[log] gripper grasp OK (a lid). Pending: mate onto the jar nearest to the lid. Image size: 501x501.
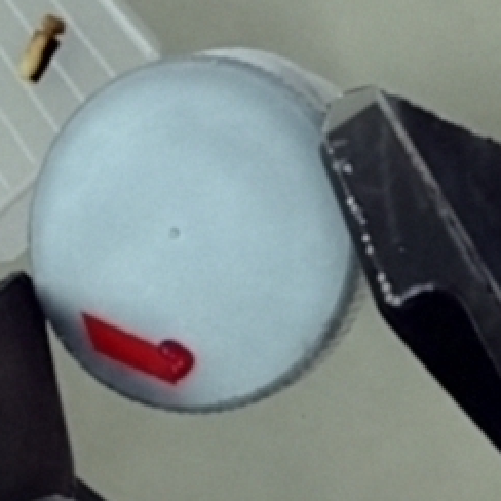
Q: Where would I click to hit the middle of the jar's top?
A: (218, 175)

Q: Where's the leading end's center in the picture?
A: (203, 234)

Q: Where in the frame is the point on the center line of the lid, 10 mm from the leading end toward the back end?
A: (172, 233)

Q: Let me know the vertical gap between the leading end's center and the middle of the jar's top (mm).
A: 17 mm

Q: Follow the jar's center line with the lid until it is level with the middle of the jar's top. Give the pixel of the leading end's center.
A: (236, 239)

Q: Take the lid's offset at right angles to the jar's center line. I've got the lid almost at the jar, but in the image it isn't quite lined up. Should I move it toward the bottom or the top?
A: top

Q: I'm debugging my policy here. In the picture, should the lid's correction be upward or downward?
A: Upward

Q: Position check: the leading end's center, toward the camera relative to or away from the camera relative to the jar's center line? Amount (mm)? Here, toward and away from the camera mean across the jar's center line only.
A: toward, 6 mm

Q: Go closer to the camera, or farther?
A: Farther.

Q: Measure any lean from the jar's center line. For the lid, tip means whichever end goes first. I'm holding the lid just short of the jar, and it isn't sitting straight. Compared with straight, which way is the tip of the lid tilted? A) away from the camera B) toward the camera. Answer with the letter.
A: B

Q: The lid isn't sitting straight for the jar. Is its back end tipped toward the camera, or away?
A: Away
